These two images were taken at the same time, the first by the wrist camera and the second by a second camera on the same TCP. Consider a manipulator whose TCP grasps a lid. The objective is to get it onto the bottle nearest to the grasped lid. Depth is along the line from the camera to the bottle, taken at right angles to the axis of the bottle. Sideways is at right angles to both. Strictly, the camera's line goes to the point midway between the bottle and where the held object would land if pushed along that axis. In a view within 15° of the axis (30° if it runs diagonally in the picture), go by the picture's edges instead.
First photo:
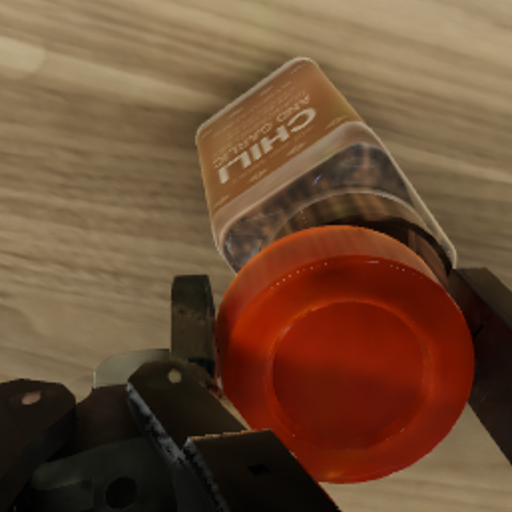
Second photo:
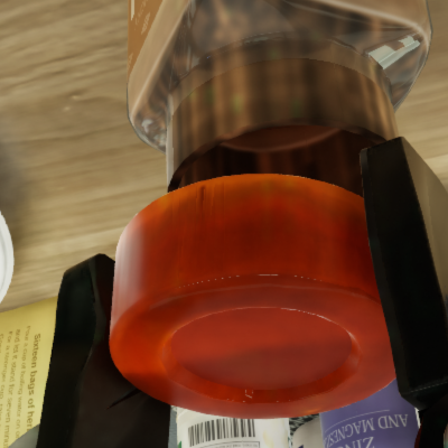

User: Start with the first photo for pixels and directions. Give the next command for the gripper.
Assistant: Tilt the lid's tail end 6° away from the camera, pivoting on its leading end. Shift the lid 8.1 mm right. Then push it straight on.
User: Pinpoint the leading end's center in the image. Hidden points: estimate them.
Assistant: (331, 336)
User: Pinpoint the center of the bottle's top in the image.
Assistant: (361, 300)
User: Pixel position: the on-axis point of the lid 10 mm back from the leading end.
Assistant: (341, 359)
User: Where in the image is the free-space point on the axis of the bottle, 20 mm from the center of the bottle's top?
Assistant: (388, 354)
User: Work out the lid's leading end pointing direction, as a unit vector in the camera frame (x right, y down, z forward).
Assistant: [0.02, -0.27, 0.96]
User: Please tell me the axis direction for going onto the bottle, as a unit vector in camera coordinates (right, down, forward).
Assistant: [0.00, -0.36, 0.93]
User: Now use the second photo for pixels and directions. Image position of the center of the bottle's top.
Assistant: (287, 195)
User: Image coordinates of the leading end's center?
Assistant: (259, 264)
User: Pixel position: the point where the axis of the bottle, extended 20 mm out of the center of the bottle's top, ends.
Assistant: (301, 312)
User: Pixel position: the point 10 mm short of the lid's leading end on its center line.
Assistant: (260, 321)
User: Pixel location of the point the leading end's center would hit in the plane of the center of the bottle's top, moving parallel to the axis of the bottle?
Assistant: (255, 219)
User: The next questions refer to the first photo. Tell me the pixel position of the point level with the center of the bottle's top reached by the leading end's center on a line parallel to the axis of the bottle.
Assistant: (322, 315)
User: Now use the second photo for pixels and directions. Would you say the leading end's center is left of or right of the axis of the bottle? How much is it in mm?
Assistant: 5.4 mm left
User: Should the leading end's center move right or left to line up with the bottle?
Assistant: Right
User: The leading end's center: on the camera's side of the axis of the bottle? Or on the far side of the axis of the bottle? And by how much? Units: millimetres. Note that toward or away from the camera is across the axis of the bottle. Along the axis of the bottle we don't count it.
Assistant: 6.1 mm to the far side
